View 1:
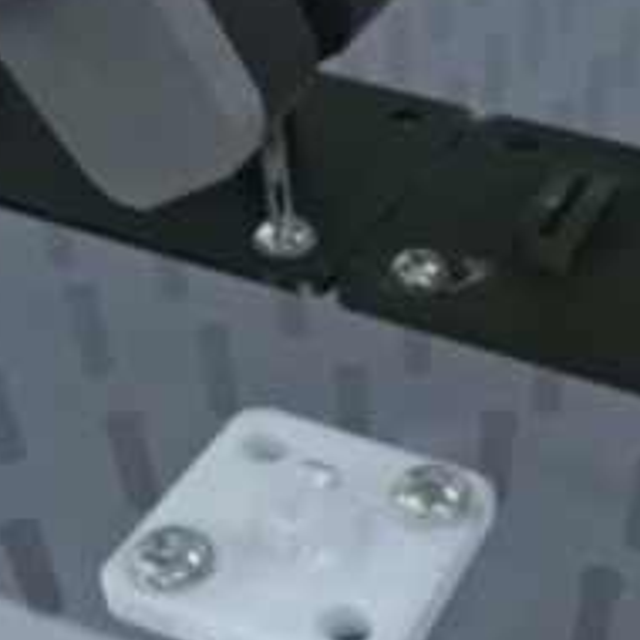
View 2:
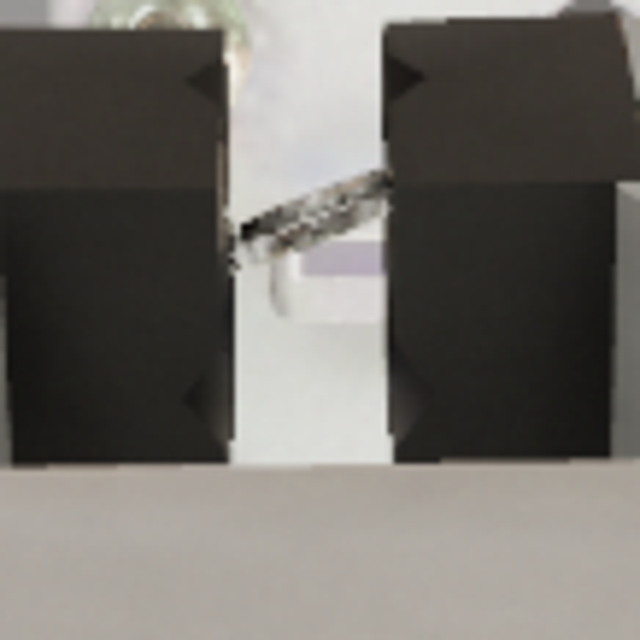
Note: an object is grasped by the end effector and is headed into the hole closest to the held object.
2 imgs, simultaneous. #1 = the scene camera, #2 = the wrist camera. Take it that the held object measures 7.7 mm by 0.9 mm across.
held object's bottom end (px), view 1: [286, 244]
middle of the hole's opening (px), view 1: [304, 494]
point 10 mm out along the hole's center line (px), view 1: [298, 432]
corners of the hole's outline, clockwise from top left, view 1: [314, 468], [330, 473], [294, 521], [278, 515]
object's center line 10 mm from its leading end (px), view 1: [274, 156]
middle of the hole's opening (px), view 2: [376, 257]
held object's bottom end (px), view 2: [311, 237]
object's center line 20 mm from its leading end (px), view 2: [310, 220]
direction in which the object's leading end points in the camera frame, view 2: [0.03, 0.18, 0.98]
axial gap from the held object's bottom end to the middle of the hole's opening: 34.8 mm
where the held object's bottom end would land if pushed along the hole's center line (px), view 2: [367, 250]
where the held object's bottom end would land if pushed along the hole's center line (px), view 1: [309, 492]
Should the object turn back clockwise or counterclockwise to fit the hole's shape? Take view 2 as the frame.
clockwise
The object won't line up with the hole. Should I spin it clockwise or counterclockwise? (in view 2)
Spin it 20° clockwise.
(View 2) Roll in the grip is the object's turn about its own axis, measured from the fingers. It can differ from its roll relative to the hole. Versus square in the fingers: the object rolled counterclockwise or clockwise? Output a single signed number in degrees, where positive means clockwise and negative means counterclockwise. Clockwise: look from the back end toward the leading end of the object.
-20
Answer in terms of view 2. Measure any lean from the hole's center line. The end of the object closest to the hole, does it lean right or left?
It leans left.
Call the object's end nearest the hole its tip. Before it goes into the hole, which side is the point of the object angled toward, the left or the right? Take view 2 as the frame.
It's angled toward the left.
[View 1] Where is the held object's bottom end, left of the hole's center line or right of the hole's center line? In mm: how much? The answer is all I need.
0.6 mm right
